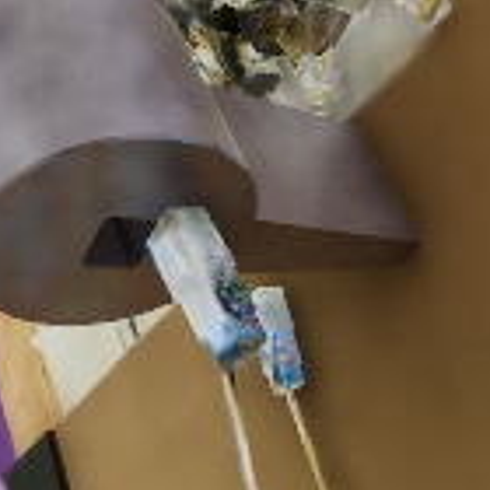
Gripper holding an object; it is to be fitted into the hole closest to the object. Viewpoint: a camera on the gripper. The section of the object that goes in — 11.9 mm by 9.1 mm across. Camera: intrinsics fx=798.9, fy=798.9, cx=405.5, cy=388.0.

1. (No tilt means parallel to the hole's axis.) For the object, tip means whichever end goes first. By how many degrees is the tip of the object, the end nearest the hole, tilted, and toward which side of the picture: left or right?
6° to the left
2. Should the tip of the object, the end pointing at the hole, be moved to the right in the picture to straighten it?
Yes
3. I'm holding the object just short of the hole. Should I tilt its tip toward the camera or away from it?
Away from the camera.
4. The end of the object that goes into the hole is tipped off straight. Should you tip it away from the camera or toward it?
away
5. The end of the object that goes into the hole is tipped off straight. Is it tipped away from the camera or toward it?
toward
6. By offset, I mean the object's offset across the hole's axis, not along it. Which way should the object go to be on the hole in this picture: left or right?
left
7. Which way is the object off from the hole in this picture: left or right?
right
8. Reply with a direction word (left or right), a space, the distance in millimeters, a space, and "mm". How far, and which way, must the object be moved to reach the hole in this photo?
left 10 mm
